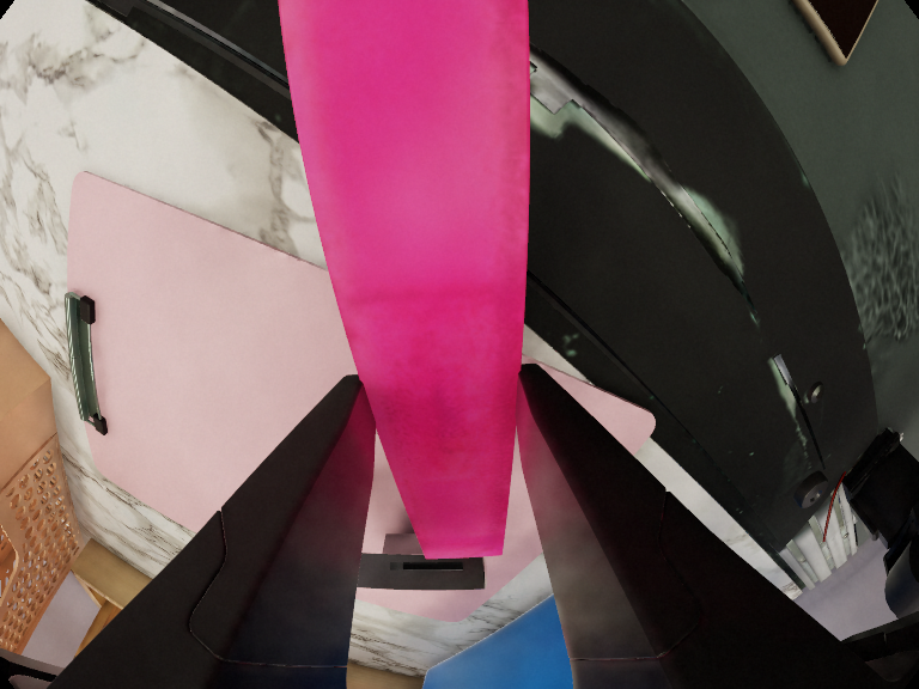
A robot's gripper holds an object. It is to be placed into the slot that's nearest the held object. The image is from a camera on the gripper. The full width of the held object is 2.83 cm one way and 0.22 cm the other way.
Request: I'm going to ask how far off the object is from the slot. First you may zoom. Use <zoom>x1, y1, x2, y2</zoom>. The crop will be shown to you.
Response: <zoom>250, 299, 640, 689</zoom>
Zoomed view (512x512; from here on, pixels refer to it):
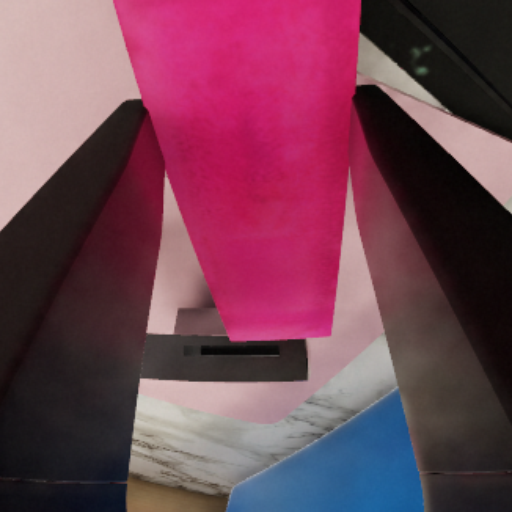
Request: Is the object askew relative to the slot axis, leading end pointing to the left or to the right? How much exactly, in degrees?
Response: Left, 2 deg
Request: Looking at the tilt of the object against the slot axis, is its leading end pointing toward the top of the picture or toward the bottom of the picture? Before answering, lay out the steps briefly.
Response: Leading end at (280, 336)
50 mm back along its center line: (269, 257)
If it were straight, that would be at (260, 333)
The difference has a component of 77.2 px toward the top of the picture
At about 4.99 px/mm, that's 77.2 / 4.99 = 15.5 mm
Its back end leans asin(15.5 / 50) = 18° that way, so its leading end points toward the bottom of the picture
Answer: Down
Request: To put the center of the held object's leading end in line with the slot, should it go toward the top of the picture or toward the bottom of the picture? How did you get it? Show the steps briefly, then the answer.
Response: Leading end at (280, 336), slot at (230, 351)
Gap along the axis ≈ 12.5 mm
Pushed straight in, it lands at (283, 337)
Its miss has a component of 14.7 px toward the top of the picture
Scale that way ≈ 3.13 px/mm
Offset = 14.7 / 3.13 = 4.7 mm
Answer: Down
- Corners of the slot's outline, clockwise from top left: (183, 345), (279, 344), (279, 356), (183, 356)
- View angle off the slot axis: 10 deg
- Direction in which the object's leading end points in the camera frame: [0.05, 0.77, 0.64]
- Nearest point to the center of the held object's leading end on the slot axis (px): (223, 351)
